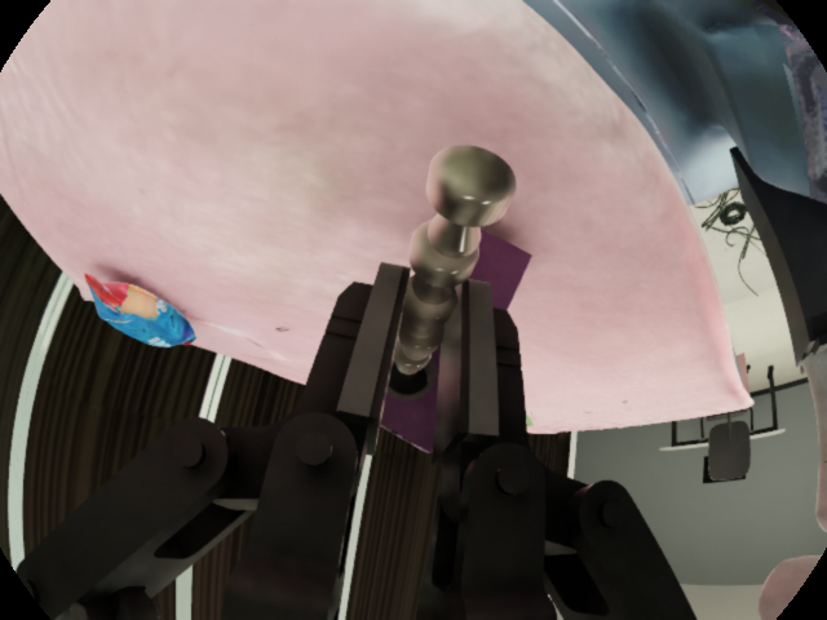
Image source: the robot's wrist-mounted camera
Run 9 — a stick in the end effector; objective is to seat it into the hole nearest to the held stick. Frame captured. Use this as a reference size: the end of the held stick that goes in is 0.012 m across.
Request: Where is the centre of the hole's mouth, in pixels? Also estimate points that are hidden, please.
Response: [407, 371]

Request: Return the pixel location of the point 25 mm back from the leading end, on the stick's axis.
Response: [416, 337]

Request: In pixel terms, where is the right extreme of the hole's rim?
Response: [430, 371]

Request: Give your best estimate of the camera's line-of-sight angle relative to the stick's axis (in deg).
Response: 18

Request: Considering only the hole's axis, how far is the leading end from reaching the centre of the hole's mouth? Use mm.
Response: Can't tell exactly when looking along the axis: probably 4 to 17 mm. A side view would help.

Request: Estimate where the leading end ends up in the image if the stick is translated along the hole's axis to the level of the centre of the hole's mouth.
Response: [407, 370]

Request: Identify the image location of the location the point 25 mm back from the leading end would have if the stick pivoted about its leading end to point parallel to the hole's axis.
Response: [410, 341]

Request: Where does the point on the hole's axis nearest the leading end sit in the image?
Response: [408, 364]

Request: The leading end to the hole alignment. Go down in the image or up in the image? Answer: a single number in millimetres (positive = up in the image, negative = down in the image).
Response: -0.2

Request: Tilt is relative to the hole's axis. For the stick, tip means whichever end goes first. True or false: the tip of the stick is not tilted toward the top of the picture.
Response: True

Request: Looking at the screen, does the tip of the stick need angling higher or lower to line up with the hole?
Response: Higher

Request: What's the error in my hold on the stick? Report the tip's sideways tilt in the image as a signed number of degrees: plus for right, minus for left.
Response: -4°

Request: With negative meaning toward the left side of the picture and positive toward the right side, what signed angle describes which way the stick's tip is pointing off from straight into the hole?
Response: -4°
